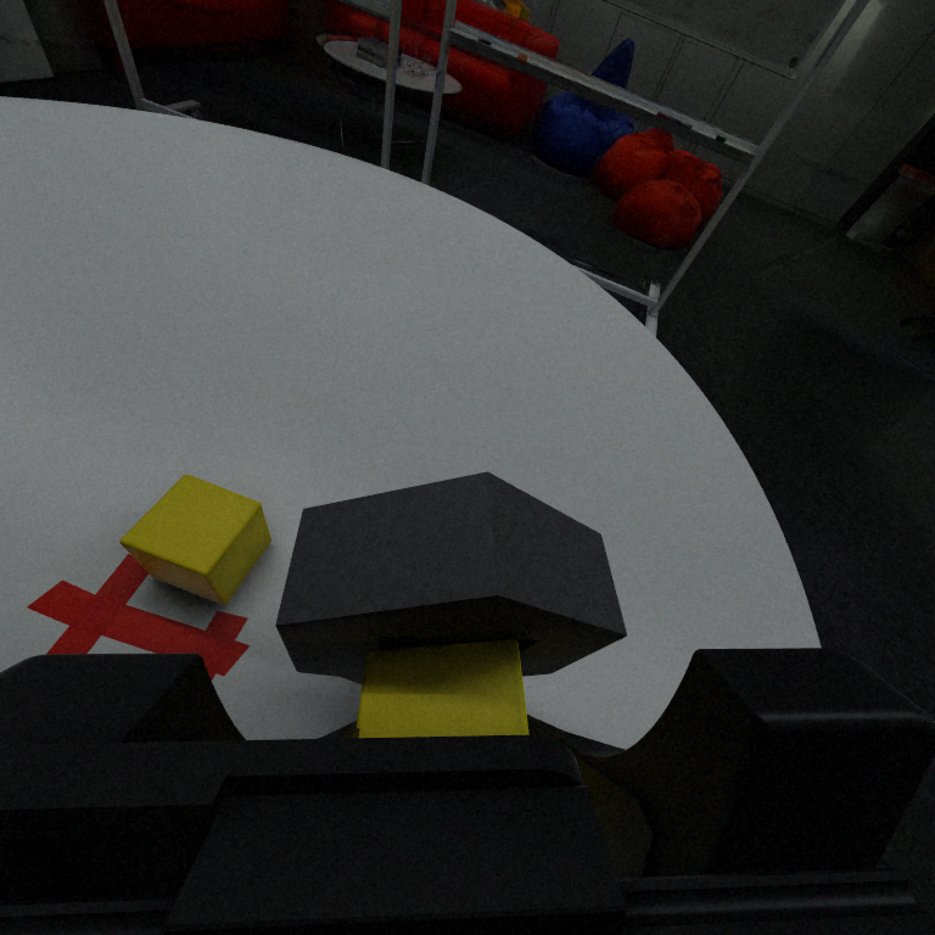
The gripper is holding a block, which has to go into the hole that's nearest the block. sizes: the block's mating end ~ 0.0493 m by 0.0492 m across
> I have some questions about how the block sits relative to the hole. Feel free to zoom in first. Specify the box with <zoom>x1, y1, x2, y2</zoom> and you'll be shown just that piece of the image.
<zoom>300, 490, 620, 810</zoom>
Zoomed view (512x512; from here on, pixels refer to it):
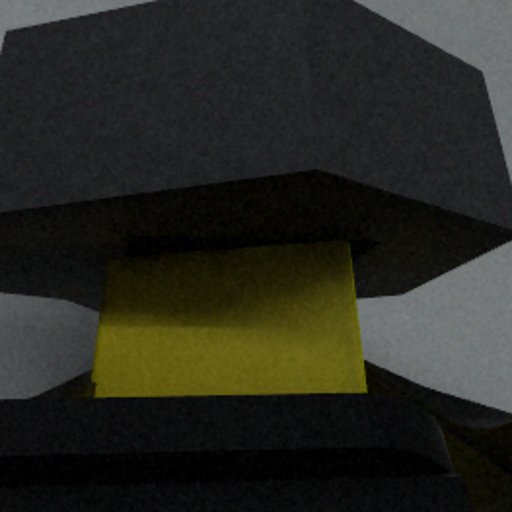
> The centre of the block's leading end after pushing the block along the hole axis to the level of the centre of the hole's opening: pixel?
[240, 267]
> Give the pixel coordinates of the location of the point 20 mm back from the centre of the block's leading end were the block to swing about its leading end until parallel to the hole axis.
[241, 392]
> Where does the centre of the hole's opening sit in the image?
[236, 267]
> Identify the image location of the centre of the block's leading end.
[240, 287]
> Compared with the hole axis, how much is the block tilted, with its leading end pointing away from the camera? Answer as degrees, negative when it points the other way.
8
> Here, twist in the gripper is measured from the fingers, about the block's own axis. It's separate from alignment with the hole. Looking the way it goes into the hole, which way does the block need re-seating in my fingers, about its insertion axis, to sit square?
Clockwise
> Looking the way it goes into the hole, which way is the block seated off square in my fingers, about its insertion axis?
Counterclockwise
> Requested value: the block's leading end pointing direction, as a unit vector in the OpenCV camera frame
[-0.04, -0.71, 0.70]
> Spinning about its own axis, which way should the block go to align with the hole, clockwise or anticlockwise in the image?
It should go clockwise.
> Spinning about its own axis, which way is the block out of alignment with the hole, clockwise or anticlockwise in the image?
It's out anticlockwise.
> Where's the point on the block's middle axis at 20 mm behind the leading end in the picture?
[241, 390]
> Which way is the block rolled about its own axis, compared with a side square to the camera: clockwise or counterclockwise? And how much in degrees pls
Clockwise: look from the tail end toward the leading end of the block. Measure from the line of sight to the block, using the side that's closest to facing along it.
counterclockwise, 6°
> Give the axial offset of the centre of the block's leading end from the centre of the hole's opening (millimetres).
4.1 mm
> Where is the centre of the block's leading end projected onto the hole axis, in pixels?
[236, 286]
